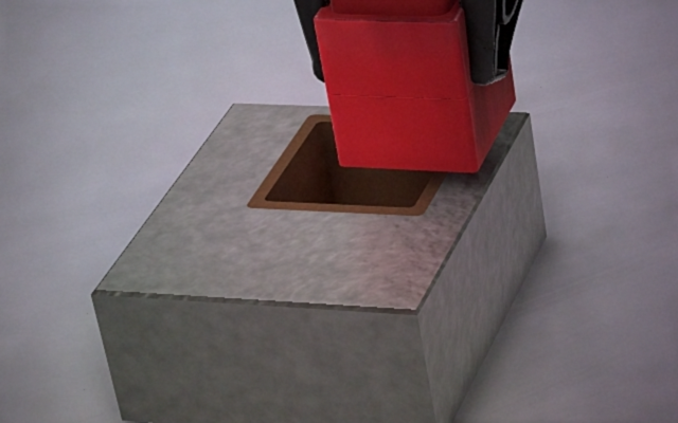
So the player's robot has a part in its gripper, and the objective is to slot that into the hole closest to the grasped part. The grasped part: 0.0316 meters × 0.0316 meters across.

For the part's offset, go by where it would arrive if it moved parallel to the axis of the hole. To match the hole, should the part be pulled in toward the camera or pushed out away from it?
Pushed out
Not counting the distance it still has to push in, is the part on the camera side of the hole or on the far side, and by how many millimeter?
On the camera side, 5 mm.
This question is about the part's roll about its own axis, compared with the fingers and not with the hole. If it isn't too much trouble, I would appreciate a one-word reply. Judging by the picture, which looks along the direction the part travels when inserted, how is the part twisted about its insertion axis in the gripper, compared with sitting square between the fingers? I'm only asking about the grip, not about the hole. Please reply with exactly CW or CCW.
CW
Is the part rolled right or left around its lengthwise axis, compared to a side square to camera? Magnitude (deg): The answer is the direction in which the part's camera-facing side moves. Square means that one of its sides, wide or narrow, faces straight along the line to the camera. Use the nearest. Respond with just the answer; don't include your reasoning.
22 degrees left
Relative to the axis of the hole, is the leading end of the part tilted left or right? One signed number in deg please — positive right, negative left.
0
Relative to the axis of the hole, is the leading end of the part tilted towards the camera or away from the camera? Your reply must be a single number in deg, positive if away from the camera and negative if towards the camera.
1
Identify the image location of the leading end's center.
(428, 131)
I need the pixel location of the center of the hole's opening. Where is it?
(363, 163)
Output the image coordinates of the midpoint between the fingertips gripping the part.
(410, 79)
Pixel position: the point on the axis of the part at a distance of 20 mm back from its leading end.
(416, 52)
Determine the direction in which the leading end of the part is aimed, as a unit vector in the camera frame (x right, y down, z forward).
[0.15, 0.84, 0.52]
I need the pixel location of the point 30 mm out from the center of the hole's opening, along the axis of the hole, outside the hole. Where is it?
(342, 44)
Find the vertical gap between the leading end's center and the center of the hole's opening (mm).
8
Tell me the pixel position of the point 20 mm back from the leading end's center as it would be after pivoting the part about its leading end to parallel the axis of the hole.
(415, 51)
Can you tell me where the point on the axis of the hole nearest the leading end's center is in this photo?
(358, 132)
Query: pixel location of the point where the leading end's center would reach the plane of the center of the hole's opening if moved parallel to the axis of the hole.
(433, 163)
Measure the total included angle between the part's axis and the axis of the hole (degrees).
1
